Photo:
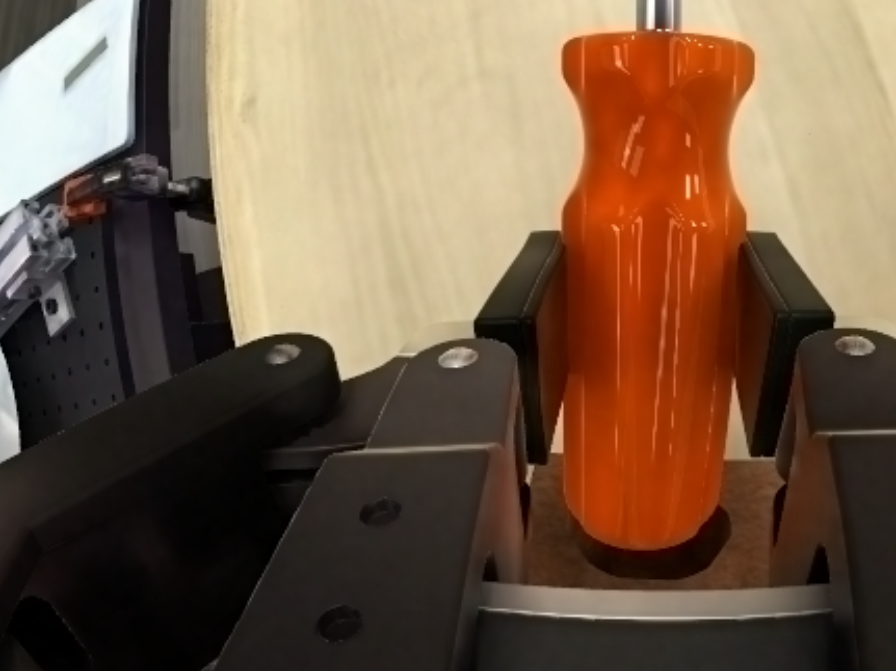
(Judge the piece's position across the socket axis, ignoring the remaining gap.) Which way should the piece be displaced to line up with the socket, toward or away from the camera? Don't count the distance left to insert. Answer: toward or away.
away
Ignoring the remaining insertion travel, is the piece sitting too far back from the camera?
No.
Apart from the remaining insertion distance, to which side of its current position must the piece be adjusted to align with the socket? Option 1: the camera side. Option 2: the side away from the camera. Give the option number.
2
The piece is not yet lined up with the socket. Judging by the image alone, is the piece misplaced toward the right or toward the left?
Toward the left
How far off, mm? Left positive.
2 mm
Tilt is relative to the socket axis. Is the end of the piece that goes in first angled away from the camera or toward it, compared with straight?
toward
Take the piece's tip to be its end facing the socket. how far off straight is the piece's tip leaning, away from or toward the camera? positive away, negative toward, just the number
-2.1°
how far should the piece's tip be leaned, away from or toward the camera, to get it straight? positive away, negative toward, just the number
+2.1°
